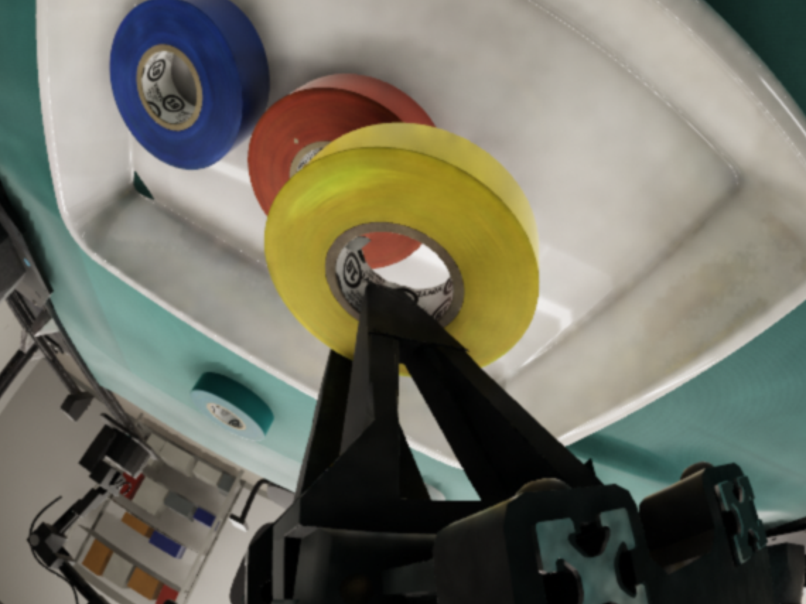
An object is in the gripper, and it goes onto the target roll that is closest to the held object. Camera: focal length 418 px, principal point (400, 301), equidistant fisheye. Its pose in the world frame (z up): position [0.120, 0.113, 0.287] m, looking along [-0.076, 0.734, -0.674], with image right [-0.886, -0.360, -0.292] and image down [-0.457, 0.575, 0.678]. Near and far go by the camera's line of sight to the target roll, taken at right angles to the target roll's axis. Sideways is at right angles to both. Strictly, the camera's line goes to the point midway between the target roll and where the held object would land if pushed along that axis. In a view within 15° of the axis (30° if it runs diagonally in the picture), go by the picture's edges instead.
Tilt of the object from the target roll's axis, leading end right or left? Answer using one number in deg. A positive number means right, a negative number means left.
0

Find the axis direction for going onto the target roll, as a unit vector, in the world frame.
[0.00, 0.00, -1.00]

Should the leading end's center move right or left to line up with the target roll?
Left

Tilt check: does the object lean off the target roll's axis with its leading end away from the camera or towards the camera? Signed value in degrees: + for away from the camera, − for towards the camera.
4

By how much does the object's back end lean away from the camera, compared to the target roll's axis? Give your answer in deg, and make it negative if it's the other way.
-4

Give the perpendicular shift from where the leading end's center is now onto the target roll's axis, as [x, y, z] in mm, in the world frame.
[32.2, 11.9, 0.0]

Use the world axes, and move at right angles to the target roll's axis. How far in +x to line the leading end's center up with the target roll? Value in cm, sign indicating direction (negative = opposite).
3.2

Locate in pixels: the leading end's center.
(408, 246)

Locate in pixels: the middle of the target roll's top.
(334, 188)

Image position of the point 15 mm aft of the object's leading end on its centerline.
(395, 277)

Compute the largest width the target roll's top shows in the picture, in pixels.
207 px

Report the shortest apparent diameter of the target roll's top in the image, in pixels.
163 px

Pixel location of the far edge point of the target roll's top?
(301, 251)

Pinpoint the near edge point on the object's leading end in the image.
(486, 151)

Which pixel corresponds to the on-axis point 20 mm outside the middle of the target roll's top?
(309, 218)

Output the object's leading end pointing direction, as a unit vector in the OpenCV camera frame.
[0.25, -0.65, 0.72]

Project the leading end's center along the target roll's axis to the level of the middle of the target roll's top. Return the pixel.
(428, 205)

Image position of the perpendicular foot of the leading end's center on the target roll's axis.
(304, 225)

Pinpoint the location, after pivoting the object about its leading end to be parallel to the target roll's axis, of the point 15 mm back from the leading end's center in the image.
(393, 279)

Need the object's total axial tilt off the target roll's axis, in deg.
4°
